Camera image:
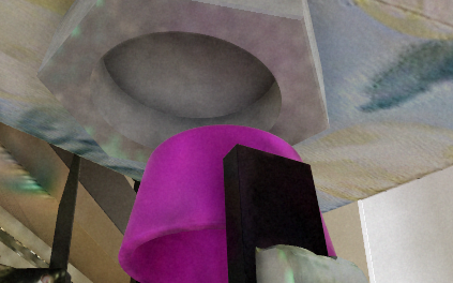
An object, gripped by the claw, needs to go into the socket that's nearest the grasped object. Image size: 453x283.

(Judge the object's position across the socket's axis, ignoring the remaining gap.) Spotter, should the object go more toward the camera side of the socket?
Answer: Yes
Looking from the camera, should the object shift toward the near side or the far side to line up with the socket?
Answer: Near side
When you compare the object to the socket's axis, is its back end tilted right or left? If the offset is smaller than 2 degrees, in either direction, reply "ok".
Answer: right
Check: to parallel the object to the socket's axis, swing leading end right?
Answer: yes
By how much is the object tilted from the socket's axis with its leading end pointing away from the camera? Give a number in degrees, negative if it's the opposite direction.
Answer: +0.6
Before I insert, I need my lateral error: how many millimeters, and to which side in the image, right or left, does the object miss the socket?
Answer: 14.4 mm, right
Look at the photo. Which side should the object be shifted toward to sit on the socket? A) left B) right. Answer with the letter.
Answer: A
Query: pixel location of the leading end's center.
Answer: [223, 163]
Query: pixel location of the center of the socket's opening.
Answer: [183, 103]
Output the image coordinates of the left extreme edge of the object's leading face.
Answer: [152, 160]
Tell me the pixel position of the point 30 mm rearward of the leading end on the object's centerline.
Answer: [225, 255]
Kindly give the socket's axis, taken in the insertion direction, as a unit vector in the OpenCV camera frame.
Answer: [0.12, -0.77, 0.63]
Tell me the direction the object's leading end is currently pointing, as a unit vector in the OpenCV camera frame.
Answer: [0.06, -0.77, 0.64]
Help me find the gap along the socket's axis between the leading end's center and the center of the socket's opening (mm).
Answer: 9.5 mm
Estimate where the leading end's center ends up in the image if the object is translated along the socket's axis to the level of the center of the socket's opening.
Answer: [225, 139]
